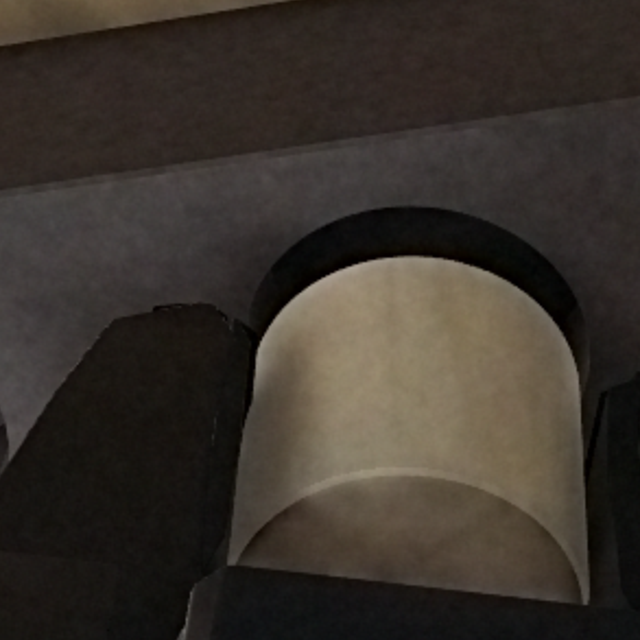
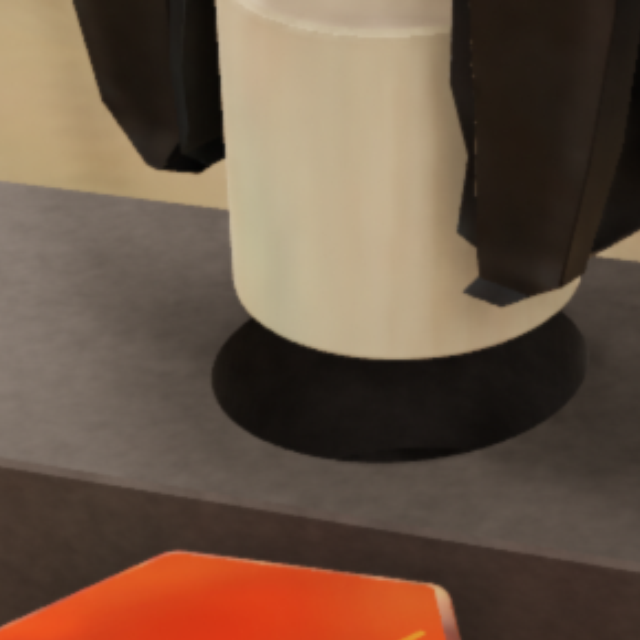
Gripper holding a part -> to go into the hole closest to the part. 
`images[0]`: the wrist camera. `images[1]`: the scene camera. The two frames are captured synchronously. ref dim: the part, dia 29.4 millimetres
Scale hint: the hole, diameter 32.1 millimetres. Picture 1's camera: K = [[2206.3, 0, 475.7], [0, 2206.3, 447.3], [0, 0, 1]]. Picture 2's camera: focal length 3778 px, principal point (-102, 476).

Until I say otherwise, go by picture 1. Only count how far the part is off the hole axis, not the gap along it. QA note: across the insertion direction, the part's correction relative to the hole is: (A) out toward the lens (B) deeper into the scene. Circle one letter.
B

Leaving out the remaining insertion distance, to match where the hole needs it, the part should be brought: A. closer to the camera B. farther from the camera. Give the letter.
B

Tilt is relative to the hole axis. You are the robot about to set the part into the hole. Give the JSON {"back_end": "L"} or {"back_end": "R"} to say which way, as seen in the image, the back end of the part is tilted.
{"back_end": "R"}

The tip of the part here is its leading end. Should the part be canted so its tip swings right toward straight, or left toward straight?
Right
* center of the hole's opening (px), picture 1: (417, 355)
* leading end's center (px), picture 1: (415, 392)
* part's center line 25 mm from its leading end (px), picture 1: (406, 575)
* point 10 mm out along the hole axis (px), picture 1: (410, 419)
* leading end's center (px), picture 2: (406, 273)
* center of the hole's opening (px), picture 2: (398, 364)
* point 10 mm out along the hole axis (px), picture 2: (391, 262)
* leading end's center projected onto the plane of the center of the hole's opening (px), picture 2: (412, 356)
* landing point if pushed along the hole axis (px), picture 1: (420, 340)
